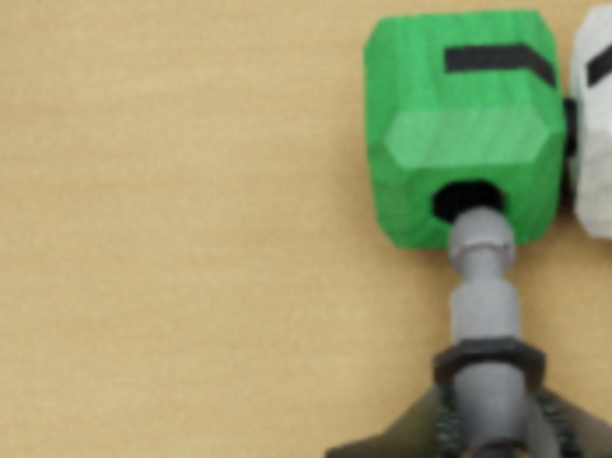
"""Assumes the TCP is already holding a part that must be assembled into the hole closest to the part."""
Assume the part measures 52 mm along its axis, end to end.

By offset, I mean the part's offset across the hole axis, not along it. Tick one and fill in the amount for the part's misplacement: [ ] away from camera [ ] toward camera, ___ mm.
Away from camera, 2 mm
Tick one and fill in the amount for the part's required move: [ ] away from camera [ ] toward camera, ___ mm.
Toward camera, 2 mm
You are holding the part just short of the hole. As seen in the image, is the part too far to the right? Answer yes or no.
Yes
